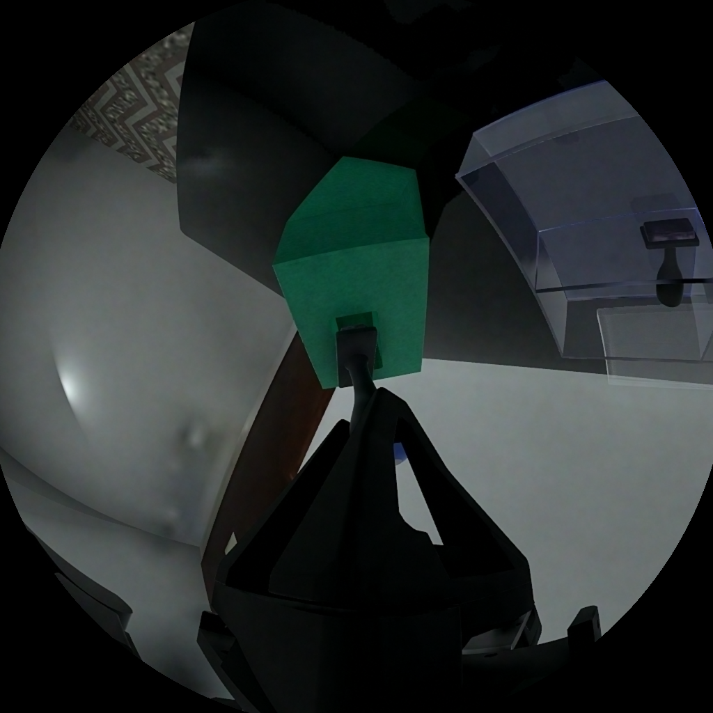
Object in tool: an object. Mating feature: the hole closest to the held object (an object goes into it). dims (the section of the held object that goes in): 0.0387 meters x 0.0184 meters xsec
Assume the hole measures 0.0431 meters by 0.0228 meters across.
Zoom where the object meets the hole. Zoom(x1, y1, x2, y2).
zoom(250, 290, 420, 460)
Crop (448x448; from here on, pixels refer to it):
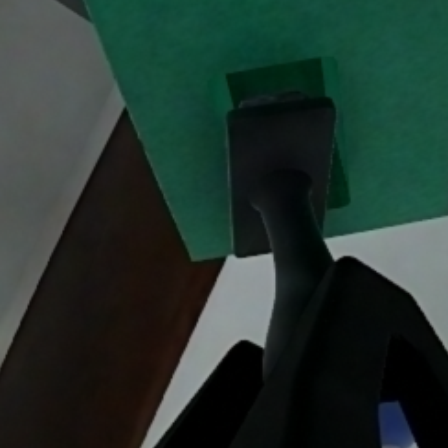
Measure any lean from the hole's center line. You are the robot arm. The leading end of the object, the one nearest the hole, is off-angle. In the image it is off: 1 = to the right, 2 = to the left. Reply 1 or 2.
2
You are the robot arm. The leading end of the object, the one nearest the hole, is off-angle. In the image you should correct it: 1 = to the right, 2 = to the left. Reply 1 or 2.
1
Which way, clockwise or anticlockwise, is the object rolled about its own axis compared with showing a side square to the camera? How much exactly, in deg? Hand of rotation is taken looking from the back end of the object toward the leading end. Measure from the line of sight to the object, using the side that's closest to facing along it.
12° clockwise
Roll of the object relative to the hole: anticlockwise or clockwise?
clockwise
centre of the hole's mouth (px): (286,149)
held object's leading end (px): (270,158)
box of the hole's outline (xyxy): [205, 54, 351, 224]
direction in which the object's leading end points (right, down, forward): [-0.23, -0.73, 0.65]
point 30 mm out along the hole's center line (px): (309,280)
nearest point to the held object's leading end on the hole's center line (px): (288,157)
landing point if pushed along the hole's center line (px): (269,149)
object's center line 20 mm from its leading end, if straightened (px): (283,243)
